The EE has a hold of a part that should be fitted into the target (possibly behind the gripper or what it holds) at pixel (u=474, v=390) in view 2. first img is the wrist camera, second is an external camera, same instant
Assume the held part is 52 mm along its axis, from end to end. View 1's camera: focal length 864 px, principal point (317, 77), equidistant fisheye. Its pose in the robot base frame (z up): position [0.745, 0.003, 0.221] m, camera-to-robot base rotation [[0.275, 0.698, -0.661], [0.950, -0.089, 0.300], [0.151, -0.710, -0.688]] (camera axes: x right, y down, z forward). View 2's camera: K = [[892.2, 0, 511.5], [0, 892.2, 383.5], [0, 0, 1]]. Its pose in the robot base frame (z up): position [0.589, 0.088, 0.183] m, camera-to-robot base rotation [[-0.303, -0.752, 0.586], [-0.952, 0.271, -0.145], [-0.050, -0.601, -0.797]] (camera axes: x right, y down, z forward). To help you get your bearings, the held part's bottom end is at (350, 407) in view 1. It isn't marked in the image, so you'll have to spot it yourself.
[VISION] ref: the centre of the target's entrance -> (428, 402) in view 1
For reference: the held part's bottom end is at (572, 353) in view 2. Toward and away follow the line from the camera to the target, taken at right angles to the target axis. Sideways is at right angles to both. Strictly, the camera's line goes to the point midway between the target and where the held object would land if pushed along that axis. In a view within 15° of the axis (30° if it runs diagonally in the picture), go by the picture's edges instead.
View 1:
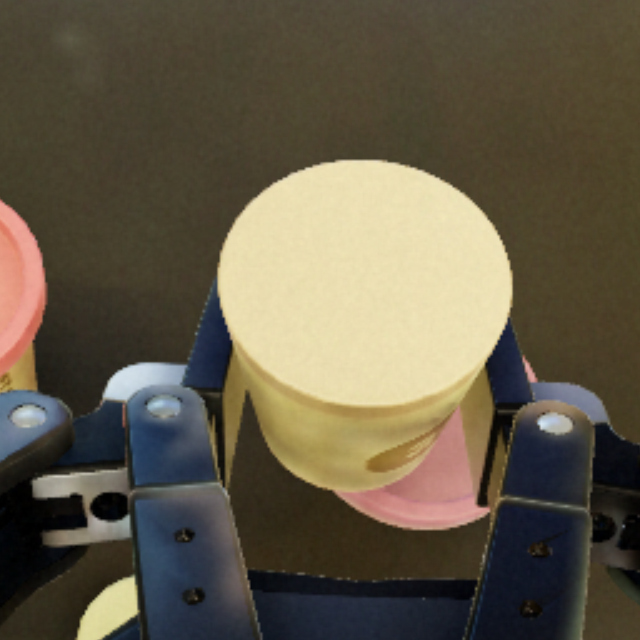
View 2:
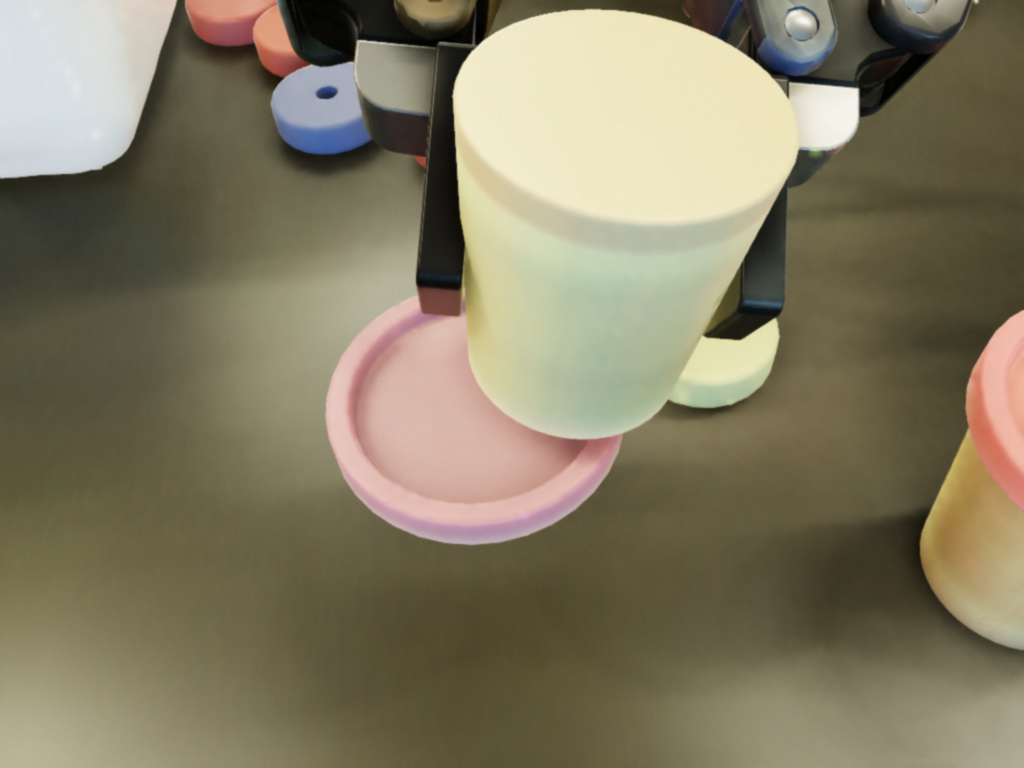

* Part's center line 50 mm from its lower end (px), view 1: (365, 278)
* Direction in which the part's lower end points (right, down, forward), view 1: [-0.02, 0.72, 0.70]
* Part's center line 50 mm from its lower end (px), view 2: (624, 117)
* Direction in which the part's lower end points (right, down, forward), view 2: [-0.08, 0.60, 0.79]
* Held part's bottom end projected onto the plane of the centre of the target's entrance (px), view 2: (572, 368)
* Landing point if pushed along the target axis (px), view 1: (346, 415)

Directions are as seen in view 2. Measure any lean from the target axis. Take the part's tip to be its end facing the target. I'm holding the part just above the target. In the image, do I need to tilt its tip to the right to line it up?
Yes

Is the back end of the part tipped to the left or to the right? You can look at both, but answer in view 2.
right

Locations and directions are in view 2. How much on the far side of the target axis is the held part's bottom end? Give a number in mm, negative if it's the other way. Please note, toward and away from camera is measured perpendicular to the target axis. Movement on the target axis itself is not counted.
3.6

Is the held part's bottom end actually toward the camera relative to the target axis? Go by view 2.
No

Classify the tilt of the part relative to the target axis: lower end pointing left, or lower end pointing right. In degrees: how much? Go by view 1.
Right, 7 deg

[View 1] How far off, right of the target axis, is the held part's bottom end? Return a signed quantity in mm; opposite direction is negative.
-13.9

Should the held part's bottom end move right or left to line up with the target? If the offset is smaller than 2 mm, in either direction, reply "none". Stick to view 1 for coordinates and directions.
Right
